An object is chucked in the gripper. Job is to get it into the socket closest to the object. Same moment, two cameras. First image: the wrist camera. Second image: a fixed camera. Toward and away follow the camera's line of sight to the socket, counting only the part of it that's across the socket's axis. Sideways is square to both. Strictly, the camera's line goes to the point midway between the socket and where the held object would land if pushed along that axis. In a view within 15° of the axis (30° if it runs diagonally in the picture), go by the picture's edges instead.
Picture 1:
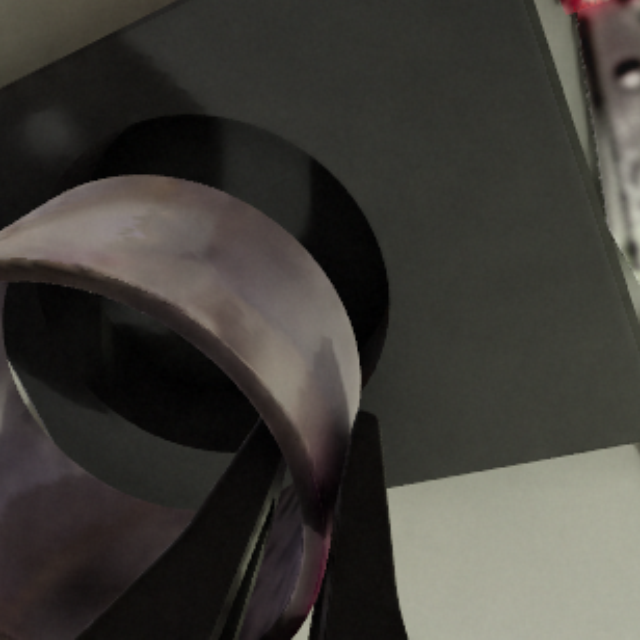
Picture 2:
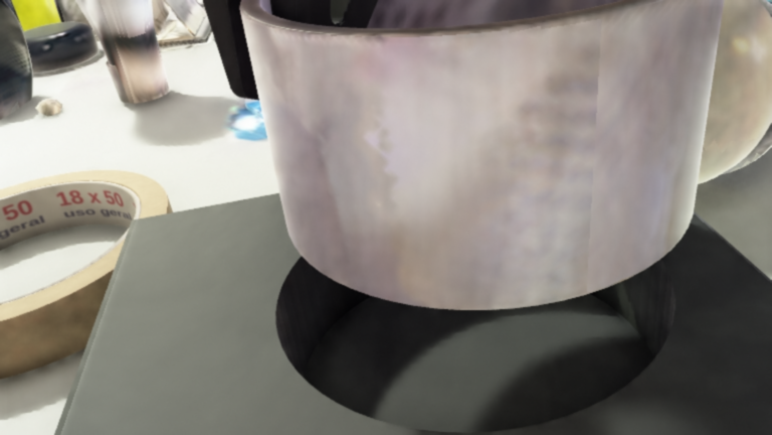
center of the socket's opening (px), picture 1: (200, 296)
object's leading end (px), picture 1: (162, 361)
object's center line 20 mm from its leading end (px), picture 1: (125, 416)
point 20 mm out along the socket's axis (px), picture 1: (172, 337)
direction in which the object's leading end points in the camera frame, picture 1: [0.29, -0.35, 0.89]
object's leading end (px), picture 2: (480, 189)
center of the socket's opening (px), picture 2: (466, 280)
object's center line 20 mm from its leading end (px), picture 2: (475, 95)
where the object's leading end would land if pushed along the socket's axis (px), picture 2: (485, 262)
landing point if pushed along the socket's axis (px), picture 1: (188, 322)
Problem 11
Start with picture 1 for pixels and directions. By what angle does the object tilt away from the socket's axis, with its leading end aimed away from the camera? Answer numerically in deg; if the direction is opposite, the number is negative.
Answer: -1
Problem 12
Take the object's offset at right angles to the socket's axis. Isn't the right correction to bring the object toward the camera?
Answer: Yes
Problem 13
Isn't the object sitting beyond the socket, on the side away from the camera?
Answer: Yes
